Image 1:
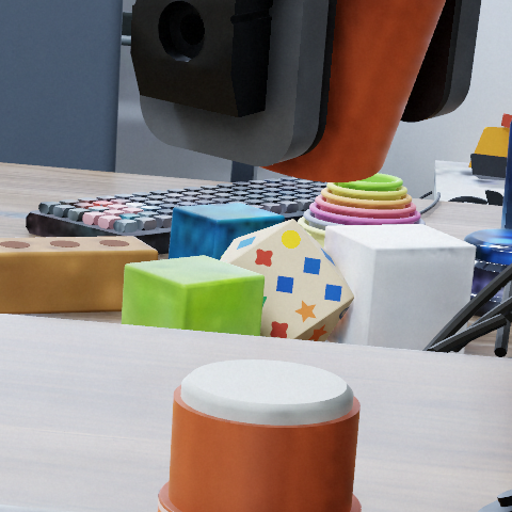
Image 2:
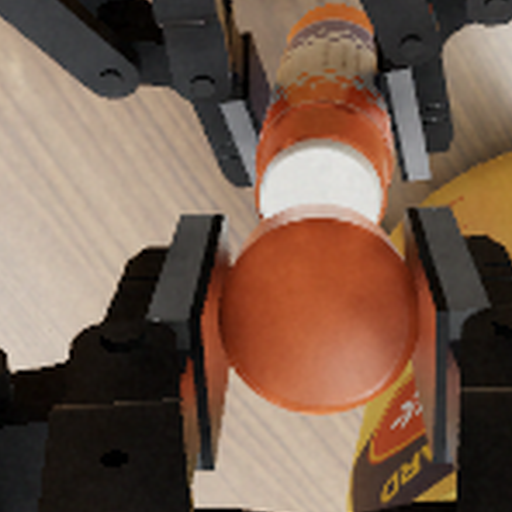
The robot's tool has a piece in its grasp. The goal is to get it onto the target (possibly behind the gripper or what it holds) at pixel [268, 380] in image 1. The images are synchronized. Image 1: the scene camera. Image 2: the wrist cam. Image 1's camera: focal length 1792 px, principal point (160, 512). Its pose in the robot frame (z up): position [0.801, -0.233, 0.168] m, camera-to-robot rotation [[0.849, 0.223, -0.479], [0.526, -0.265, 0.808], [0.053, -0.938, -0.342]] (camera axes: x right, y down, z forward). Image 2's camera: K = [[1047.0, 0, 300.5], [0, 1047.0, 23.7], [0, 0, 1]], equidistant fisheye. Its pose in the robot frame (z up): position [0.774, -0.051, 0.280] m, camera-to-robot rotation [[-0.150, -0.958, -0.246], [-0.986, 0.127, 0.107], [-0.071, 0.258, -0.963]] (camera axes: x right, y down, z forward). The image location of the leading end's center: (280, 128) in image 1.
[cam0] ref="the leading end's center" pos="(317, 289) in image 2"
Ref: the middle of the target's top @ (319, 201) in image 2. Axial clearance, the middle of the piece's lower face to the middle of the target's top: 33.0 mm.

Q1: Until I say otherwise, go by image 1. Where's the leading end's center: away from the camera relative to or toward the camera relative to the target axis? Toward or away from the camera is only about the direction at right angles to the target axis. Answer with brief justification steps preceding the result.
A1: Image 1: leading end at (280, 128), target at (268, 380)
Image 2: leading end at (317, 289), target at (319, 201)
Let g be the gap along the axis, d the offset away from image 1's camera, and s the offset to the right in image 1
s ≈ -1.0 mm
In image 1 it looks 31.4 mm out along the axis: 0.96 g + 0.27 d = 31.4
In image 2 it looks 1.6 mm across the axis (right is positive): -0.74 d - 0.68 s = 1.6
Solving: g = 33.1 mm, d = -1.2 mm
=> Toward

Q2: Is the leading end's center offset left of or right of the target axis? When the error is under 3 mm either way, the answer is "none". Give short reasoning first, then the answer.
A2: Leading end at (280, 128), target at (268, 380)
Gap along the axis ≈ 33.0 mm
Pushed straight on, it lands at (261, 382)
Its miss has a component of 7.4 px left
Scale that way ≈ 7.61 px/mm
Offset = 7.4 / 7.61 = 1.0 mm
=> none

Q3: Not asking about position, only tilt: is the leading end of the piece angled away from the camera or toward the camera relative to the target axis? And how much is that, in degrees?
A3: 15 deg away

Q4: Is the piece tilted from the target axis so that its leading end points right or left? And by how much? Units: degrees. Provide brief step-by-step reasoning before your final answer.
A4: Leading end at (280, 128)
10 mm back along its center line: (305, 54)
If it were straight, that would be at (286, 45)
The difference has a component of 19.7 px right
At about 8.18 px/mm, that's 19.7 / 8.18 = 2.4 mm
Its rear end leans asin(2.4 / 10) = 14° that way, so its leading end points left
=> 14 deg left
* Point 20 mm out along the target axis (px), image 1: (280, 229)
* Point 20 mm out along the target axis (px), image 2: (312, 251)
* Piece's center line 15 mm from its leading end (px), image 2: (318, 307)
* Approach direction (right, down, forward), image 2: [0.07, -0.26, 0.96]
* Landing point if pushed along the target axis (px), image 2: (328, 201)

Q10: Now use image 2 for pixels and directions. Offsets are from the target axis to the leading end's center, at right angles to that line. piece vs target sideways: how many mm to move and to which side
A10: 1.6 mm, left

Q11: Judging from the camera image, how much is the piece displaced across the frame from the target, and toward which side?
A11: 1.6 mm toward the right
